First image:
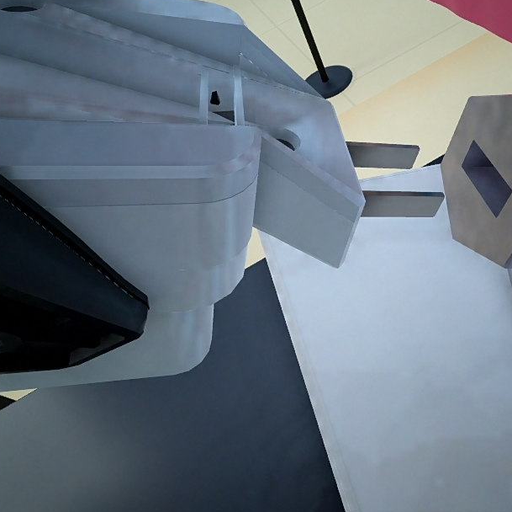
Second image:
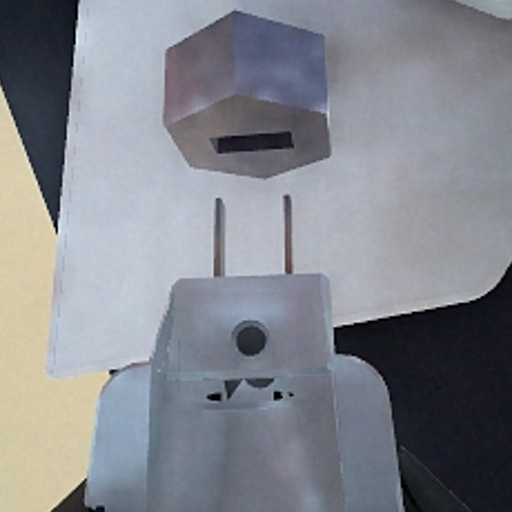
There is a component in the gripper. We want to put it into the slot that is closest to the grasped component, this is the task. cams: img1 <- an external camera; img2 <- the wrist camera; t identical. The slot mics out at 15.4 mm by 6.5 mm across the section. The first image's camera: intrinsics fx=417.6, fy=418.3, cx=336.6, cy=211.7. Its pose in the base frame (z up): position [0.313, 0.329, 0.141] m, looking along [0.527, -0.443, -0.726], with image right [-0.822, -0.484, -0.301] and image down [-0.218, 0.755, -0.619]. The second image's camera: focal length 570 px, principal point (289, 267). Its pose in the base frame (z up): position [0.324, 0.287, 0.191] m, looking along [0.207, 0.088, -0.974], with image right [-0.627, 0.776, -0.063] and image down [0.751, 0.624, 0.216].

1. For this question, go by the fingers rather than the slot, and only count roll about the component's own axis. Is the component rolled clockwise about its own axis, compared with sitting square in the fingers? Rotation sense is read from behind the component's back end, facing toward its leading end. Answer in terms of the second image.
No
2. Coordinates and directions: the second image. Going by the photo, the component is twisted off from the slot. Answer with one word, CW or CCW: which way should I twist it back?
CCW
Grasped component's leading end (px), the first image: (426, 179)
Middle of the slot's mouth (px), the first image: (484, 177)
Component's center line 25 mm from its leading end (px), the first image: (288, 175)
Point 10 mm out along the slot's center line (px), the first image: (436, 177)
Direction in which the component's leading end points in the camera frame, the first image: [0.96, 0.00, 0.29]
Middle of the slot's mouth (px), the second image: (252, 142)
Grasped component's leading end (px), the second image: (254, 201)
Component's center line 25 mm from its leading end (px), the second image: (254, 333)
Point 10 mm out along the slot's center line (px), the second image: (252, 191)
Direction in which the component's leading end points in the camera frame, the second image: [-0.02, -0.95, 0.30]
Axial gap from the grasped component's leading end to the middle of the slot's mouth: 11.8 mm
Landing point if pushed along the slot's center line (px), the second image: (253, 144)
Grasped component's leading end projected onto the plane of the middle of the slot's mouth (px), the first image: (483, 180)
